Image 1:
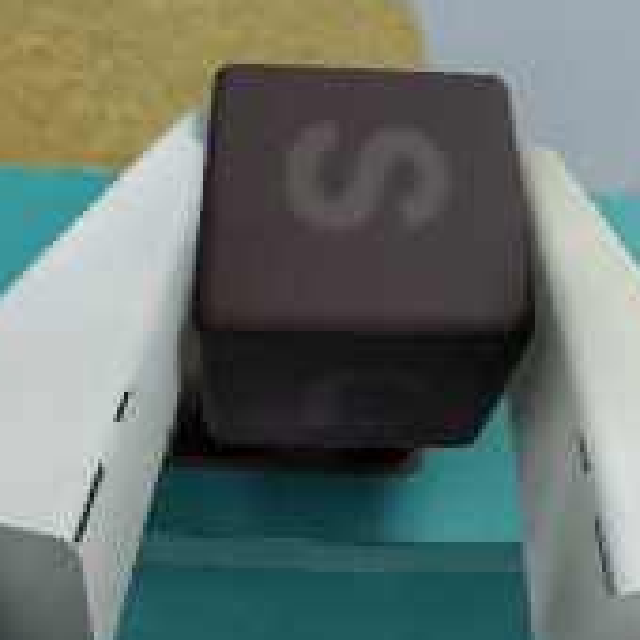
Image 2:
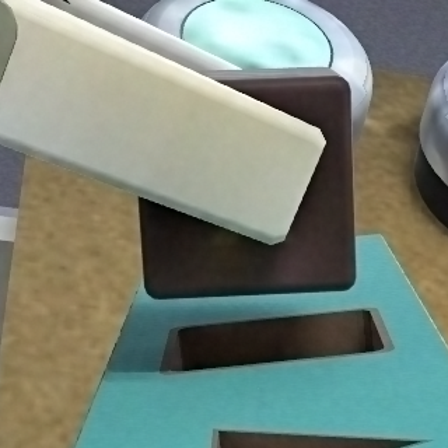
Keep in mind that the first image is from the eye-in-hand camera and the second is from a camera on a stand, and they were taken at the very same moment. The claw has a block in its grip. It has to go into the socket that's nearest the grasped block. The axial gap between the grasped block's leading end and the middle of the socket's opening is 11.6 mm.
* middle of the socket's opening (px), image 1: x=287, y=341
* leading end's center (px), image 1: x=343, y=330
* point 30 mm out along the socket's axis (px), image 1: x=288, y=235
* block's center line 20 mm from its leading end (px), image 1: x=357, y=246
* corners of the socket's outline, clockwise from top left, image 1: x=177, y=228, x=409, y=238, x=411, y=465, x=153, y=453
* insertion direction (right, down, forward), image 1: [-0.04, 0.51, 0.86]
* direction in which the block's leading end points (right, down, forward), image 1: [-0.05, 0.56, 0.83]
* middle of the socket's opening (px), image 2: x=275, y=338
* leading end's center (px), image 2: x=250, y=278
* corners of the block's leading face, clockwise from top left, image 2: x=154, y=265, x=341, y=257, x=357, y=293, x=145, y=303
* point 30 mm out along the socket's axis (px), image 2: x=256, y=156
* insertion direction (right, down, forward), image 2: [0.09, 0.96, 0.26]
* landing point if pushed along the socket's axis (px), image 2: x=257, y=349
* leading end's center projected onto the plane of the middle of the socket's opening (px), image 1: x=338, y=364

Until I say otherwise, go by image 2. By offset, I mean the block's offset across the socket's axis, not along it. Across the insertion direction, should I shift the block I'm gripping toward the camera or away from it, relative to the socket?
I should shift it away from the camera.

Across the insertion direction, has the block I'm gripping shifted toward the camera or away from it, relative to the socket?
It has shifted toward the camera.

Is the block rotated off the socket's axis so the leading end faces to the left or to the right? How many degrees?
3.4° left

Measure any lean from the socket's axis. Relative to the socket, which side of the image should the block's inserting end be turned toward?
Right

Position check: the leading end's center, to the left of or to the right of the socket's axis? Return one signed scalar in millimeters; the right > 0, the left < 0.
-3.1

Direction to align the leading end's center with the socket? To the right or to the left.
right

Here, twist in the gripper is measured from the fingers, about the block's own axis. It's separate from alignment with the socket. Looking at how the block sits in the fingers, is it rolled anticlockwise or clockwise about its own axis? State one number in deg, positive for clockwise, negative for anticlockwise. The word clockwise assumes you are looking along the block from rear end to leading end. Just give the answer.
-5.0

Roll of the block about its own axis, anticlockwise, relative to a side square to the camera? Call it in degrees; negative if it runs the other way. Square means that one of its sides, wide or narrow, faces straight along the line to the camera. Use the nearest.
0.5

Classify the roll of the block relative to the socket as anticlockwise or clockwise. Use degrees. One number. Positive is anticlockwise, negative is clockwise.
0.9
